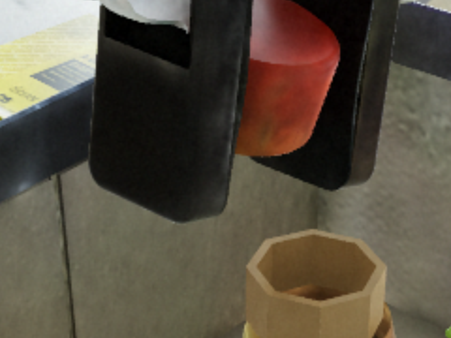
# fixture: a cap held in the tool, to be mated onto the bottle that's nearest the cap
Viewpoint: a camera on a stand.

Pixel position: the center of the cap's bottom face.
[231, 108]
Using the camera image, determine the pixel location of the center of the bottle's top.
[316, 266]
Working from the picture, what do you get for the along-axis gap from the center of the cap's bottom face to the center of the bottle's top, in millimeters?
26.9 mm
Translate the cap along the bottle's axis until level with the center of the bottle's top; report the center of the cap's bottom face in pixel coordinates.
[230, 266]
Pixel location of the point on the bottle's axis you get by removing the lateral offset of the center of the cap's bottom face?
[323, 108]
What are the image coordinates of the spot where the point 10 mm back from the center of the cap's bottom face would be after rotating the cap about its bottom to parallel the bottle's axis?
[231, 43]
